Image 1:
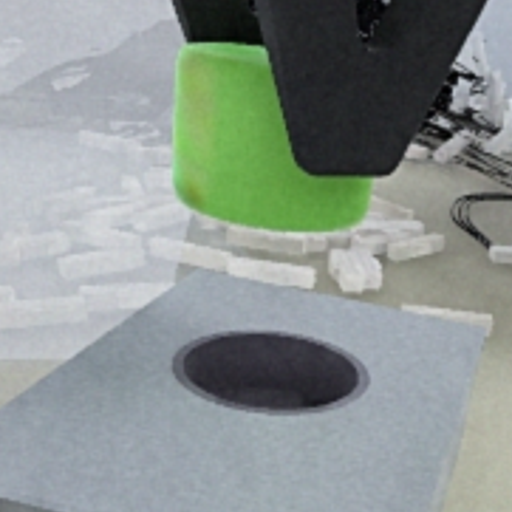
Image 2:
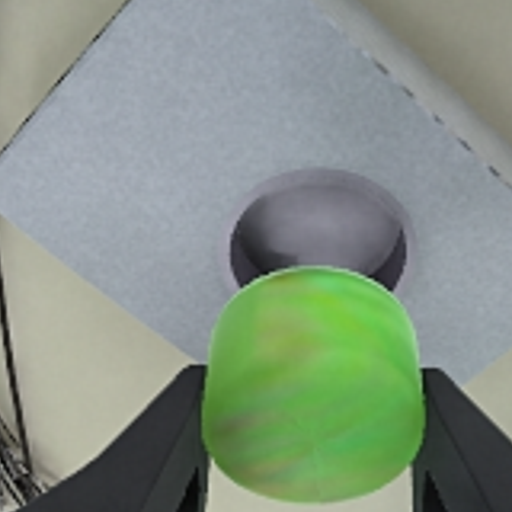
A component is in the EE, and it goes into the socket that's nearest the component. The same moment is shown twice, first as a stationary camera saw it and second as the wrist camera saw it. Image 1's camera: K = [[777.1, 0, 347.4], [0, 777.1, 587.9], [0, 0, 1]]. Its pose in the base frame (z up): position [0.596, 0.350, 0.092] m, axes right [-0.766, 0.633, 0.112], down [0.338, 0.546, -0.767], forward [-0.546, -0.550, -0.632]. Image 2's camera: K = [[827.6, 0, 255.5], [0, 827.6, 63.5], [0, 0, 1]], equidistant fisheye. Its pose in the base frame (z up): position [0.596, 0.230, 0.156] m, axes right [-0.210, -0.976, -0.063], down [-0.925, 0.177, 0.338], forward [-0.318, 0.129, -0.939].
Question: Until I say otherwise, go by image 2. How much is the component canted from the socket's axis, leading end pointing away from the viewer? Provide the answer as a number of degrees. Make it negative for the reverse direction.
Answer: -1.4

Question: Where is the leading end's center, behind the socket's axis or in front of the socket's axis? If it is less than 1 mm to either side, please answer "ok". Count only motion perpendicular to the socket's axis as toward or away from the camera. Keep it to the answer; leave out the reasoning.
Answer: In front

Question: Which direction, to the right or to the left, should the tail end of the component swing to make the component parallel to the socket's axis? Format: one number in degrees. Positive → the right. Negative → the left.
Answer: -0.1
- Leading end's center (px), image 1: (271, 203)
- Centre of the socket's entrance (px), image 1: (272, 368)
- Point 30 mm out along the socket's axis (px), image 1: (282, 186)
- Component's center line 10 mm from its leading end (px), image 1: (276, 130)
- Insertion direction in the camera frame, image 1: [-0.11, 0.77, 0.63]
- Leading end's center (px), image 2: (313, 346)
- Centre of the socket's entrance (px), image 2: (317, 256)
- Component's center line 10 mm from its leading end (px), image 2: (313, 393)
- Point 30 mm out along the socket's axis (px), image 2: (318, 366)
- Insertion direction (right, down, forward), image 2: [0.06, -0.34, 0.94]
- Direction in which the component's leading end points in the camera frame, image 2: [0.06, -0.36, 0.93]
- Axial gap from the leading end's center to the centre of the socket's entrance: 27.7 mm
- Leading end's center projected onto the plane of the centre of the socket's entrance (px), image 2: (313, 247)
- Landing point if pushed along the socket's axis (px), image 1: (263, 371)
